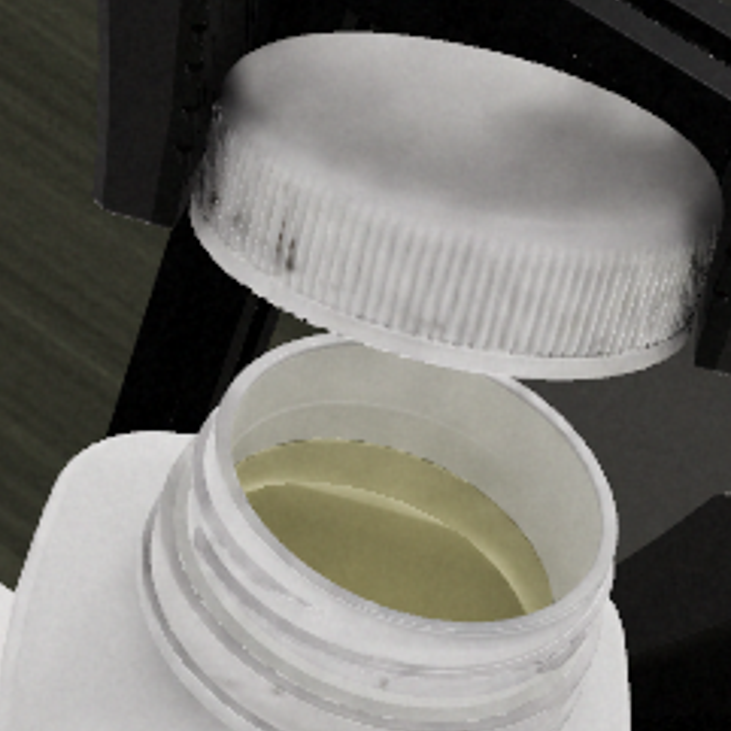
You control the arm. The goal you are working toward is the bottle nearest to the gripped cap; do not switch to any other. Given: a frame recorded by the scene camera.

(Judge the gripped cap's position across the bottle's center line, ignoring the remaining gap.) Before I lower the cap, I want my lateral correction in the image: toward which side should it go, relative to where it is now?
The right.

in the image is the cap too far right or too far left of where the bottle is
too far left

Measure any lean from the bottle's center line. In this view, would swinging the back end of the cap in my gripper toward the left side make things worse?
Yes

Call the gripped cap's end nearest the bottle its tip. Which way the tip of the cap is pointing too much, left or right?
It points too much to the right.

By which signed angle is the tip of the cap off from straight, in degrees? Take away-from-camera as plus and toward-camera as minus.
-15°

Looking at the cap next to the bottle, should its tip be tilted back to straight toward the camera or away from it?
Its tip should be tilted back away from the camera.

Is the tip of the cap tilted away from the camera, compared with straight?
No

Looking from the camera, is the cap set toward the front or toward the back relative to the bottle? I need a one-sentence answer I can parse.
It is set toward the front.

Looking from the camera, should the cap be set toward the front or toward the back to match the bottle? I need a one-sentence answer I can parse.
It should be set toward the back.
